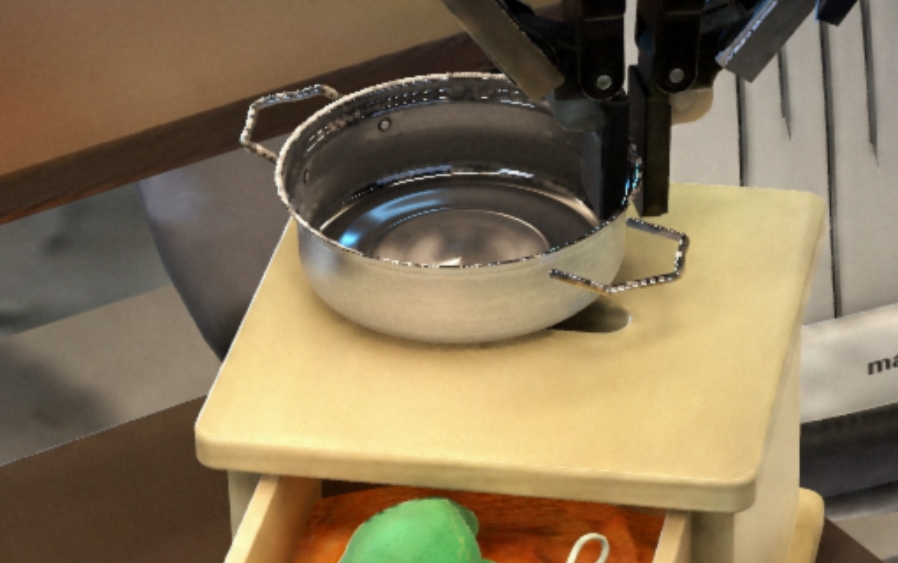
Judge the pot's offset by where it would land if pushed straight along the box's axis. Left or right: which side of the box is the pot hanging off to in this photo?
left
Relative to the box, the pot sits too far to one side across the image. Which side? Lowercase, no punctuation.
left
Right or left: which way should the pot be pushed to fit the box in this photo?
It should be pushed to the right.
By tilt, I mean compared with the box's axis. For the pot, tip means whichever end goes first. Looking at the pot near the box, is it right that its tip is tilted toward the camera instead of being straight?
No
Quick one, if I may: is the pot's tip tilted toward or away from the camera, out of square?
Away
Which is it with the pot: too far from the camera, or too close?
Too far from the camera, 22.0 mm.
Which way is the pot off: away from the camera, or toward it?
away
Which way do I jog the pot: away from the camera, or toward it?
toward
